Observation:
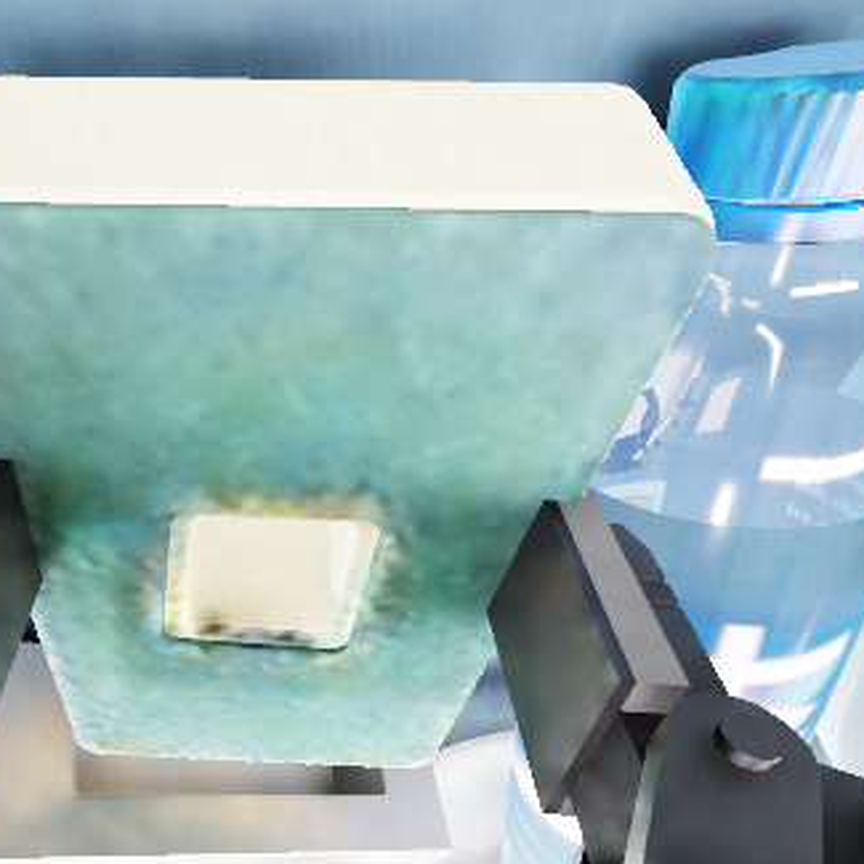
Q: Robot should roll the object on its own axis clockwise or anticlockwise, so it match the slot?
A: anticlockwise
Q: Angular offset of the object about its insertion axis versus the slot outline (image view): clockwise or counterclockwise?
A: clockwise
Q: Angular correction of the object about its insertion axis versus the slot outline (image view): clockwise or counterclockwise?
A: counterclockwise
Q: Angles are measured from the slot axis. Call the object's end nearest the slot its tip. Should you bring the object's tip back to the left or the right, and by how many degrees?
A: The left, 16°
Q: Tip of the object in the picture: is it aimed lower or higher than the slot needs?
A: lower
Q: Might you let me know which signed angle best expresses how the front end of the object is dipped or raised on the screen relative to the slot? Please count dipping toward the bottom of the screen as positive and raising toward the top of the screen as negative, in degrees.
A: +2°
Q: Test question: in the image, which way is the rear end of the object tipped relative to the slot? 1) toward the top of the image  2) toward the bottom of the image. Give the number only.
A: 1
